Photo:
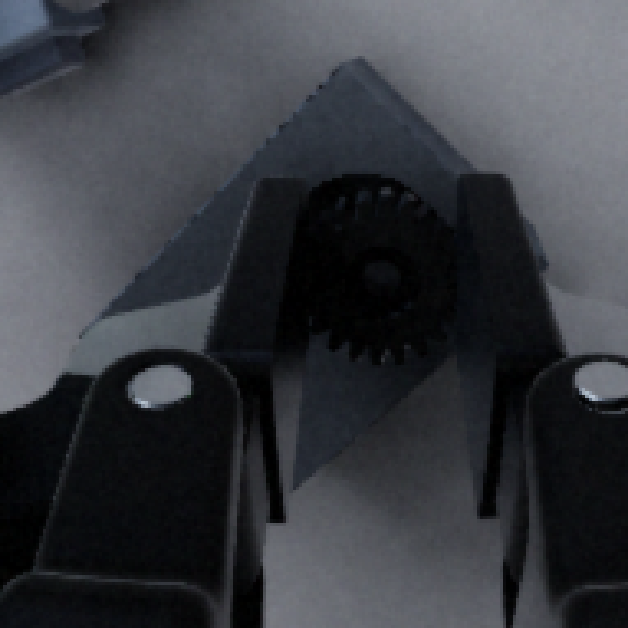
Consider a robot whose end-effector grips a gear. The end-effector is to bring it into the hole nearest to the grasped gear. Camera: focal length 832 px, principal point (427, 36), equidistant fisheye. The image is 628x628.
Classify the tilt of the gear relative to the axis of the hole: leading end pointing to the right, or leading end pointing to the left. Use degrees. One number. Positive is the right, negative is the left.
-2
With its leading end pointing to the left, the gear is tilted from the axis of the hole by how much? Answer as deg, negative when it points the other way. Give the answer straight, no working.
2
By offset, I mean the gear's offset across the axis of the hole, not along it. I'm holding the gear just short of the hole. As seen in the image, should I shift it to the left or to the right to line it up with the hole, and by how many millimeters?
To the left, 3.0 mm
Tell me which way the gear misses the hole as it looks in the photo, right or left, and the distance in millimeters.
Right, 3.0 millimeters
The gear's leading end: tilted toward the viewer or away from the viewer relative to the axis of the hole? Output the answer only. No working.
Away
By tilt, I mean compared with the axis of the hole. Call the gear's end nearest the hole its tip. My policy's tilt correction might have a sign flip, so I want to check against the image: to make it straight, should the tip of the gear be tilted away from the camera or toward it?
The tip should be tilted toward the camera.
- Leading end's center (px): (381, 266)
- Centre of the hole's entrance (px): (363, 253)
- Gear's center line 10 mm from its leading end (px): (381, 280)
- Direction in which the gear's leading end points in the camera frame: [-0.05, 0.11, 0.99]
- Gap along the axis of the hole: 5.3 mm
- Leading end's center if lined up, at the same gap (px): (359, 263)
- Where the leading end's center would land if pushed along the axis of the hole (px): (384, 256)
